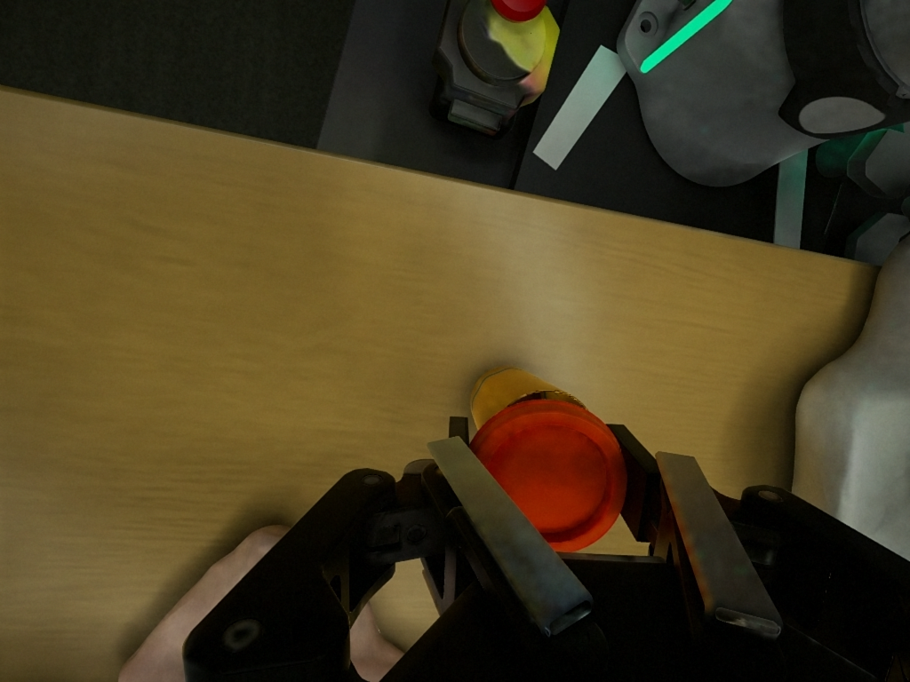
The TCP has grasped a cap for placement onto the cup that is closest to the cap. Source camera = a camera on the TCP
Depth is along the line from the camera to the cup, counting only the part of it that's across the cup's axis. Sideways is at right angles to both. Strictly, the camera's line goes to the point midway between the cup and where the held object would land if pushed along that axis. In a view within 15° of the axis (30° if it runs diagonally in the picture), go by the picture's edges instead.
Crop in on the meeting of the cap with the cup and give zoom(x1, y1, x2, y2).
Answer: zoom(330, 320, 670, 660)
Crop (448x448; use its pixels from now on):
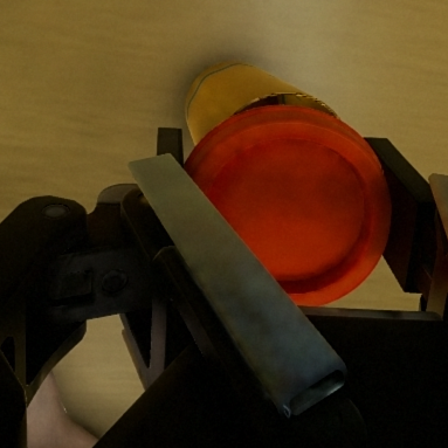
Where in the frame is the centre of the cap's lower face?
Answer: (280, 204)
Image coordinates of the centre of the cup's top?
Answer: (283, 165)
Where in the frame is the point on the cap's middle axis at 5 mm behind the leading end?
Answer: (285, 214)
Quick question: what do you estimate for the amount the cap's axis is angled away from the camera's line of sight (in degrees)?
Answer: 30
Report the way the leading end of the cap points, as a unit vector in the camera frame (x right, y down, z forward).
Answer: [-0.03, -0.19, 0.98]
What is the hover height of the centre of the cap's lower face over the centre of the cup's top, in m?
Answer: 0.0248
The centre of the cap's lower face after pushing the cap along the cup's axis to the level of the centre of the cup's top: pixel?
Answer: (246, 168)
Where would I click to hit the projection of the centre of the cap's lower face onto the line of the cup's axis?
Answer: (323, 200)
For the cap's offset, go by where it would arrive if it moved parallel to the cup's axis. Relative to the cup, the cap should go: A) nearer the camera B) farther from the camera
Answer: B
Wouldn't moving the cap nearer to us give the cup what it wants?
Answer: No
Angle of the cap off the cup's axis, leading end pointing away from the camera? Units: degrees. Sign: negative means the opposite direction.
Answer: 6
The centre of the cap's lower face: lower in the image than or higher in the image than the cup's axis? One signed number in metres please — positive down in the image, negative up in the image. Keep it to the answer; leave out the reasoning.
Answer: 0.0080
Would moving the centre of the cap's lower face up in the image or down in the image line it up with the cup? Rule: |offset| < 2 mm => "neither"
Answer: Up
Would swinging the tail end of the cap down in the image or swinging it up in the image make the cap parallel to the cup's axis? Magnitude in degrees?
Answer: 10° up
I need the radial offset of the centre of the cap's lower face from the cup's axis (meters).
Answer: 0.0115
